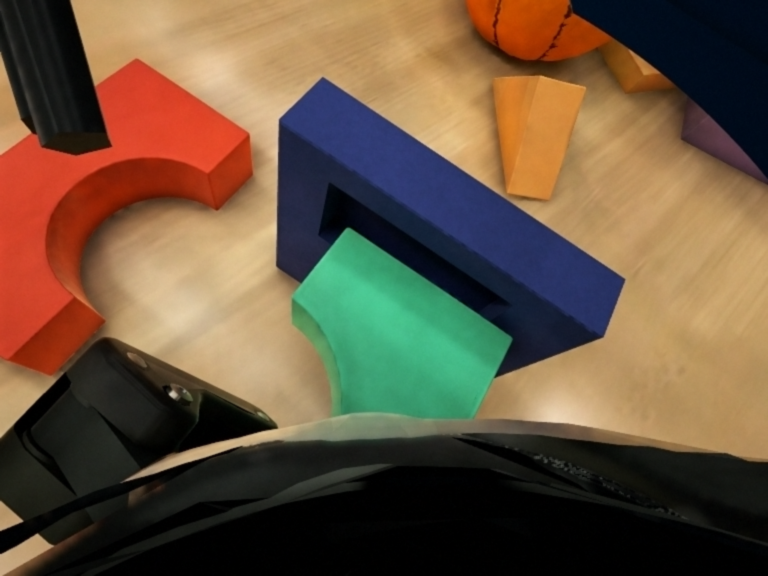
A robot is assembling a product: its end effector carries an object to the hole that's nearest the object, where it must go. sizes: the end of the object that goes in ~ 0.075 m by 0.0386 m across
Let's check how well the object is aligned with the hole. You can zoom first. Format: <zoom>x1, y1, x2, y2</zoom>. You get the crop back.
<zoom>280, 110, 650, 480</zoom>
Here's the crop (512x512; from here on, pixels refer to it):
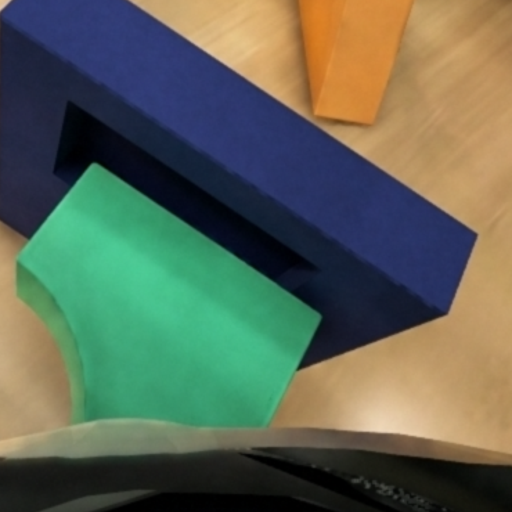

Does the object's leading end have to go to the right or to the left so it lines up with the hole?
Left

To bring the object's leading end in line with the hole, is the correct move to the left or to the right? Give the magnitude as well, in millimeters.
Left, 10.5 mm

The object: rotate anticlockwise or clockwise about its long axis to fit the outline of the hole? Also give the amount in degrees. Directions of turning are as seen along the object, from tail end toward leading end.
0°

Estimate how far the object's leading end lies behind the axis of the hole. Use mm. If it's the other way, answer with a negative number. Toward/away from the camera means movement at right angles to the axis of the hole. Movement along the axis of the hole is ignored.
12.0

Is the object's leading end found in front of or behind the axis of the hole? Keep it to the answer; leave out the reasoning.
Behind

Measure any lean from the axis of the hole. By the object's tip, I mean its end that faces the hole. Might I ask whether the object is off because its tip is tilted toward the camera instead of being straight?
Yes

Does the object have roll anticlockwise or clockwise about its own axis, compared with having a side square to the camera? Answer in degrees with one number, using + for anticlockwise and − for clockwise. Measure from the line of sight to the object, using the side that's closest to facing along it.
-4
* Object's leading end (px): (190, 257)
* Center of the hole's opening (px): (173, 216)
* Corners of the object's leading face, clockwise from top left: (95, 157), (325, 314), (269, 339), (80, 210)
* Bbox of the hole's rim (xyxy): [52, 98, 323, 312]
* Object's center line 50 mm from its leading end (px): (97, 400)
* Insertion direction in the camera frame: [0.51, -0.75, 0.42]
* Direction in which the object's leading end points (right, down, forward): [0.53, -0.76, 0.38]
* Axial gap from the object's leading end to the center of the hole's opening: 1.7 mm
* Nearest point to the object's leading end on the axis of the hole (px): (170, 221)
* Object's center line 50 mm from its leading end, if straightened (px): (100, 400)
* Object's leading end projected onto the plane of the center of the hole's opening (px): (193, 252)
